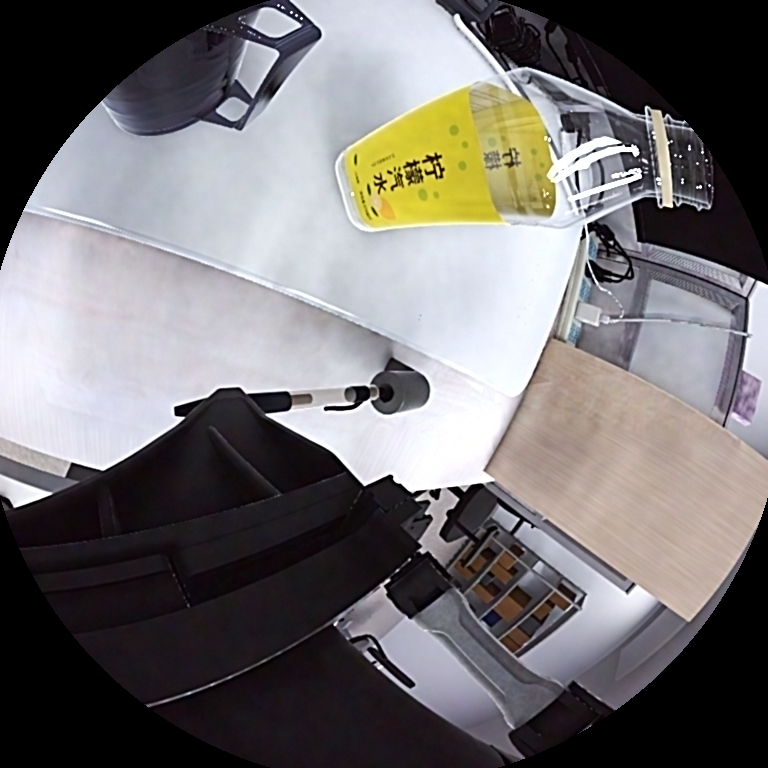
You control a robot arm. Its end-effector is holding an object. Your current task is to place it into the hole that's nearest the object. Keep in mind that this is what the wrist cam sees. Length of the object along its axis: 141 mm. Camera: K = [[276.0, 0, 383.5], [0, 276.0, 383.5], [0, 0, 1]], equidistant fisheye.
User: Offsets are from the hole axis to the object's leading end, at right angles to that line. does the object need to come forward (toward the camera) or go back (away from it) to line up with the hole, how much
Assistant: back, 2.6 mm

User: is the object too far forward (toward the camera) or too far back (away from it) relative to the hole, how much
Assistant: too far forward, 2.6 mm

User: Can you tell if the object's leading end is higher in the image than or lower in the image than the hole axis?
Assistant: Higher

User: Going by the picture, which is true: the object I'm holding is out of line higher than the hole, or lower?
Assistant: higher

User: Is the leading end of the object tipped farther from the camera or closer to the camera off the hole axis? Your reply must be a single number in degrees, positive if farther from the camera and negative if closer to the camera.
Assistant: -1

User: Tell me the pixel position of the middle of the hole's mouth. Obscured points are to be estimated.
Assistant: [385, 393]

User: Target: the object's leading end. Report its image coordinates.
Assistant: [382, 391]

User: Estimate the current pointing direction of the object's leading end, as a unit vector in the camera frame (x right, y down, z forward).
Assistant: [0.60, -0.04, 0.80]

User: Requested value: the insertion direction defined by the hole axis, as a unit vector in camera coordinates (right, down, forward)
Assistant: [0.59, -0.03, 0.81]

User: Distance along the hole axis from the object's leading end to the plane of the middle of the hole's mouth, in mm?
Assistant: 7.7 mm

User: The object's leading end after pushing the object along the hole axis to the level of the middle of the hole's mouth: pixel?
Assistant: [388, 390]

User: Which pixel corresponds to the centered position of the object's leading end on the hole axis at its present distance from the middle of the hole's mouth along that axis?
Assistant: [379, 393]

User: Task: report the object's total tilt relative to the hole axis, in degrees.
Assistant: 1°
